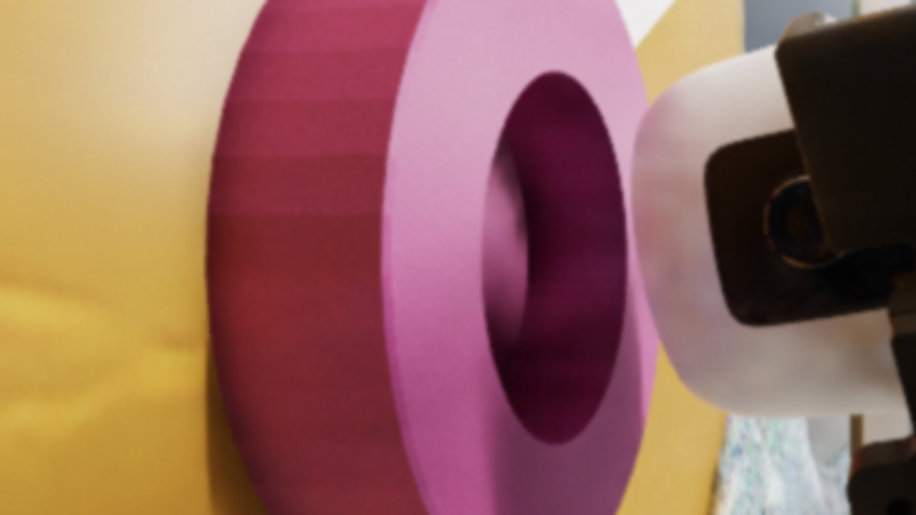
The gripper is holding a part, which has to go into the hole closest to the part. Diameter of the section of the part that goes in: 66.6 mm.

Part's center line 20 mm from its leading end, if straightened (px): [789, 254]
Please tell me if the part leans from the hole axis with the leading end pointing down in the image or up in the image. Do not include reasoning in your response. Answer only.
Down
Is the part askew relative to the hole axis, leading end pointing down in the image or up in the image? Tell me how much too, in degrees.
Down, 10 degrees
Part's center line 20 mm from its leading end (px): [787, 235]
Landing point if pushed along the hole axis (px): [577, 253]
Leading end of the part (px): [682, 254]
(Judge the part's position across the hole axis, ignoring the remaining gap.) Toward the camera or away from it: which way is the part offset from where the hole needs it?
Away
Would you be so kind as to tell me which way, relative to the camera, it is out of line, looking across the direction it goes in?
Away from the camera
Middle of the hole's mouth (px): [566, 258]
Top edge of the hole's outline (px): [566, 72]
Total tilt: 10 degrees
